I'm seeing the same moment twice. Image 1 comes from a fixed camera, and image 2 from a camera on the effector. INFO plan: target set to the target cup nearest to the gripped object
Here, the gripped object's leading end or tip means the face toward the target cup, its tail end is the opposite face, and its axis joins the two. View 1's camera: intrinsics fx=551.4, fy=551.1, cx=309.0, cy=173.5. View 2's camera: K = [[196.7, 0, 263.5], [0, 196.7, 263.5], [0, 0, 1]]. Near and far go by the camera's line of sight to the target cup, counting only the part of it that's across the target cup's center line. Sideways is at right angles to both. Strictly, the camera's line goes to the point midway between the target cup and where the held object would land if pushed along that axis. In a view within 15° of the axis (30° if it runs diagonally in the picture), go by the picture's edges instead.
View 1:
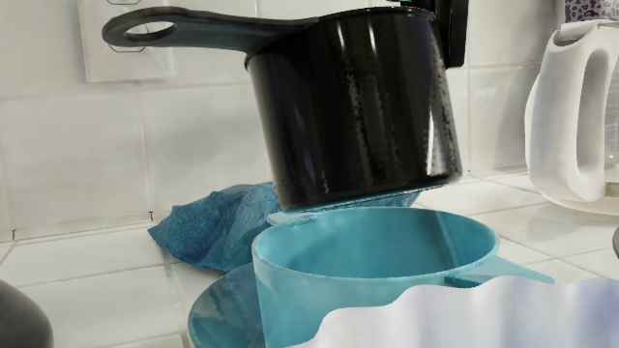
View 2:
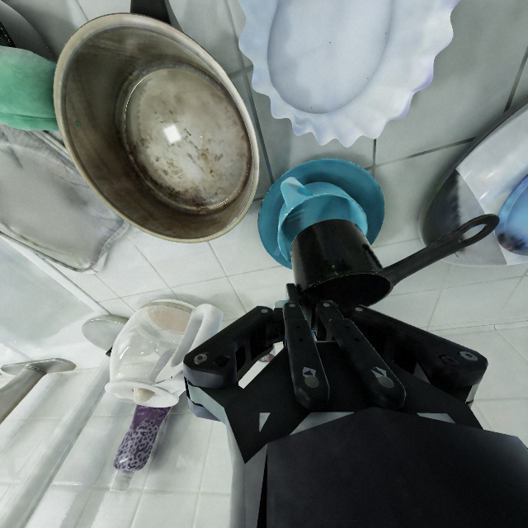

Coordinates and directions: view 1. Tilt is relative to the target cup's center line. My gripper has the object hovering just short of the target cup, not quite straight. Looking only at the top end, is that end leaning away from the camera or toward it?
Away from the camera.
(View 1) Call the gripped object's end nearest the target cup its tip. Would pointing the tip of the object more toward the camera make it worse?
Yes
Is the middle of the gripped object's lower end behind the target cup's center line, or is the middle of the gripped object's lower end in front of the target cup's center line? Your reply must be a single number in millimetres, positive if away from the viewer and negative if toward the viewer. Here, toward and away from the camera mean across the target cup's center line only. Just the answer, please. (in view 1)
-1.2
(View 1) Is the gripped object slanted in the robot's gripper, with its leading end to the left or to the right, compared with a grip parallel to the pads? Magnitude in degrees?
Right, 3 degrees
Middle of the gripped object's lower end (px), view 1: (371, 199)
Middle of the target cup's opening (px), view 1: (372, 236)
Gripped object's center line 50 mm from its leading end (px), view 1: (346, 73)
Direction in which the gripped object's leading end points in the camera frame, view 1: [0.18, 0.98, -0.08]
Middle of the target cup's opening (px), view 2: (321, 237)
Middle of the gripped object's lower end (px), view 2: (324, 244)
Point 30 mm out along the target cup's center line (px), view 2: (327, 253)
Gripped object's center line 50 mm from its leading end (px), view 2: (338, 287)
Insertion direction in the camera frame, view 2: [0.04, -0.62, 0.78]
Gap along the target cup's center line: 14.8 mm
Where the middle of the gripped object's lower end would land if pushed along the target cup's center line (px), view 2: (321, 236)
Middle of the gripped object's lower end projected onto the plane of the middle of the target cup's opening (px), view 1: (373, 237)
